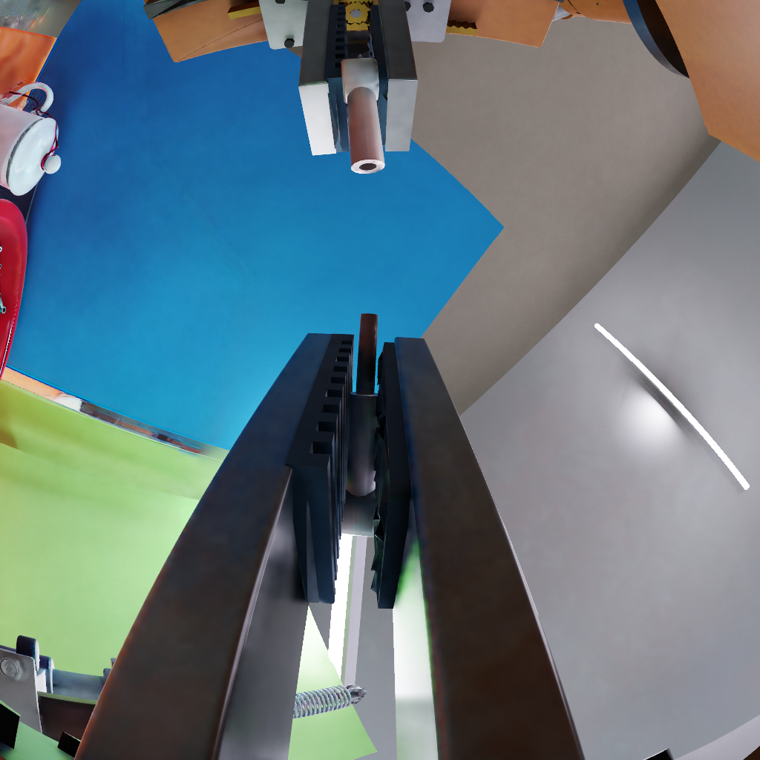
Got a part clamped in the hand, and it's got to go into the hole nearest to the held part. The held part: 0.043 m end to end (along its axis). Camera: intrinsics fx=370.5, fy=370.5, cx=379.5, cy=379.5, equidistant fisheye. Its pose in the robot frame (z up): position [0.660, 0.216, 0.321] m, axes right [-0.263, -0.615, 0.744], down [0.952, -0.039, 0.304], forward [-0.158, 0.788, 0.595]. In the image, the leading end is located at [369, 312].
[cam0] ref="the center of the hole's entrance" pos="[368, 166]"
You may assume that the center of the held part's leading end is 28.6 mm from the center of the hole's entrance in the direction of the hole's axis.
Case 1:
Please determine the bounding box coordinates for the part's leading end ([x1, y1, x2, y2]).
[360, 311, 378, 314]
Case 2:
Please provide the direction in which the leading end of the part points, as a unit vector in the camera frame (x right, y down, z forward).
[0.06, -1.00, -0.07]
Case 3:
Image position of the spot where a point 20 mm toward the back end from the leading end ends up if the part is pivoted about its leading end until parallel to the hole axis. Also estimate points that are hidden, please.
[374, 421]
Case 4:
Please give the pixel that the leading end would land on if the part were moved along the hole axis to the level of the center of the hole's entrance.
[363, 171]
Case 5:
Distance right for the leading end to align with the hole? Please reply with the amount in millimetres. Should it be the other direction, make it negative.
0.9
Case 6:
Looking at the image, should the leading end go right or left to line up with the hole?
right
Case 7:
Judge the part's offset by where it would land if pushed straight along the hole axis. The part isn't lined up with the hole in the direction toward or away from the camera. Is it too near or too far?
Too far
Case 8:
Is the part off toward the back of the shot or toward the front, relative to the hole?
Toward the back
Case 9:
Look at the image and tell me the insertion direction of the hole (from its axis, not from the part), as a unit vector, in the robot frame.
[-0.92, 0.00, -0.39]
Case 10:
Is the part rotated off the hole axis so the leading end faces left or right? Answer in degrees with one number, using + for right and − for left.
6
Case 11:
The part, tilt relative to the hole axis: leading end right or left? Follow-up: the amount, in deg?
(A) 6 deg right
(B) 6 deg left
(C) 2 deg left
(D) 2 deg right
A
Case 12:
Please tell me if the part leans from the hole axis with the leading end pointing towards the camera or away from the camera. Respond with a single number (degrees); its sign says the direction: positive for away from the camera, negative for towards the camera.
1
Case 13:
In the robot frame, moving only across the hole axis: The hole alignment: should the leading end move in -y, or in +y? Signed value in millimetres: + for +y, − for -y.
-2.2
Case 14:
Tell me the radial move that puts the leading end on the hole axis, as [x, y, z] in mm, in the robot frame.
[0.2, -2.2, -0.5]
